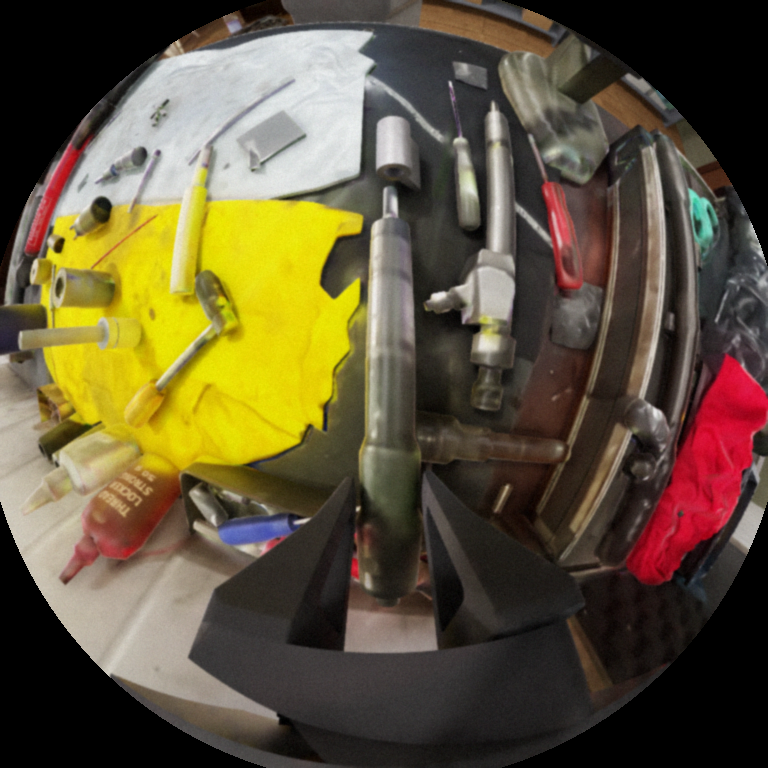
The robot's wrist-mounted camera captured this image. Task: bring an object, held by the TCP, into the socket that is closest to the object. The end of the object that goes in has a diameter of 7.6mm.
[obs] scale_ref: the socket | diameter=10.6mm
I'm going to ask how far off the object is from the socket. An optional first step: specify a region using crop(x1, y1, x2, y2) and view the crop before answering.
crop(350, 130, 450, 230)
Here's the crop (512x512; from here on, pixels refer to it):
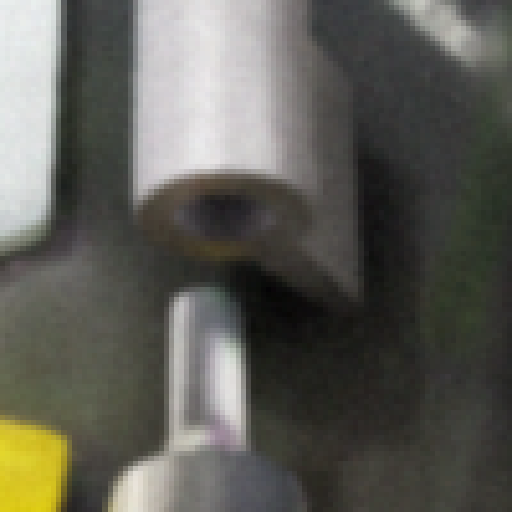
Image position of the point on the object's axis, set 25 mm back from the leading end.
[207, 478]
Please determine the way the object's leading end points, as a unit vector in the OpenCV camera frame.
[0.00, -1.00, 0.08]
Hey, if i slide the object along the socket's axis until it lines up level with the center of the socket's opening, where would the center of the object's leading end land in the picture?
[206, 231]
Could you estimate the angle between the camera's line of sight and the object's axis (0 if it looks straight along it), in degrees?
45 deg
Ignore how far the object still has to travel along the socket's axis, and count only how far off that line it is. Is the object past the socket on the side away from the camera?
Yes
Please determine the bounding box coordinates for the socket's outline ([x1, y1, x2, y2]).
[175, 192, 275, 241]
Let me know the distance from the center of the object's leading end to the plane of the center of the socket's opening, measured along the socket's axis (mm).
10.1 mm
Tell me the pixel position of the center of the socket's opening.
[225, 217]
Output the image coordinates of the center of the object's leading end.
[206, 305]
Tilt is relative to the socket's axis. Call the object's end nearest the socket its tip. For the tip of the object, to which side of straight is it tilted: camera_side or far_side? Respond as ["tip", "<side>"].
["tip", "far_side"]
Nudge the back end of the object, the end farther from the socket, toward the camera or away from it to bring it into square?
Away from it
